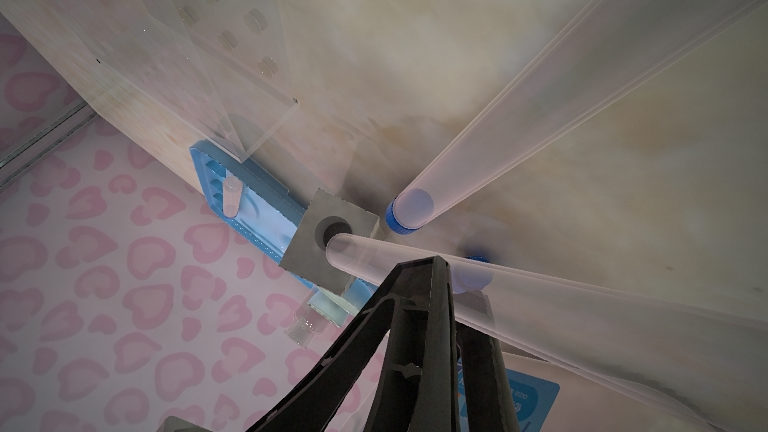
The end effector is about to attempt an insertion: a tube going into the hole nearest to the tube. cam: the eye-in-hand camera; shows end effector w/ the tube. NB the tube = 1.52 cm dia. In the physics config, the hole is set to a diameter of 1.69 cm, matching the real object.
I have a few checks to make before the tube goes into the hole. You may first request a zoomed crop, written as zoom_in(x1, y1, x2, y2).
zoom_in(250, 130, 450, 330)
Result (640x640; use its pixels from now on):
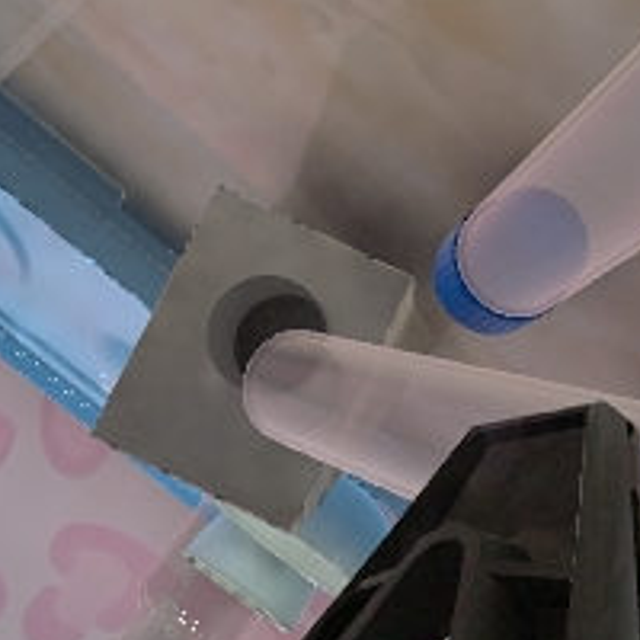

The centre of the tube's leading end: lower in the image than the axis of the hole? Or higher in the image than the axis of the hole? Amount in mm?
7.4 mm lower

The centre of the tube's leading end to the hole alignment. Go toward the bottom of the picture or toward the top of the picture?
up

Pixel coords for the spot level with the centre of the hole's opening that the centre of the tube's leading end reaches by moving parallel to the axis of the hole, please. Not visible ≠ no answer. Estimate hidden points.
[301, 388]

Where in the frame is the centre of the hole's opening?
[267, 334]

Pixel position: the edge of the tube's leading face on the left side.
[242, 390]

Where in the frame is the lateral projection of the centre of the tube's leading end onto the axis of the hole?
[260, 331]

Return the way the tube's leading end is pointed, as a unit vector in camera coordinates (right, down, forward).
[-0.47, -0.03, 0.88]

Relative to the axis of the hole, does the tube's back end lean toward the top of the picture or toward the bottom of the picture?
down

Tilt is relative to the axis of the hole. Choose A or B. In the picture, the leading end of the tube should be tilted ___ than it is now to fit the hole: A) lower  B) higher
A

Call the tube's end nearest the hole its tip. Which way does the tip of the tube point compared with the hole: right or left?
Left

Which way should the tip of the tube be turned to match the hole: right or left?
Right

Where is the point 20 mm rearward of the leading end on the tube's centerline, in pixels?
[359, 406]

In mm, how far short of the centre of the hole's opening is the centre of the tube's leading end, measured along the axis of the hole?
Unclear from nearly end-on: roughly 1 to 18 mm. A look from the side would help.

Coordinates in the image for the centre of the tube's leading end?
[296, 386]

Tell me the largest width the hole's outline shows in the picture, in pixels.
122

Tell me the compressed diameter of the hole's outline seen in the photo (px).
119

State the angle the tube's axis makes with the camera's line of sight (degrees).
23

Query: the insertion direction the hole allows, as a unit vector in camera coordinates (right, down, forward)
[-0.02, 0.13, 0.99]

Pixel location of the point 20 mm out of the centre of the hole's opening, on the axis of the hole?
[247, 322]
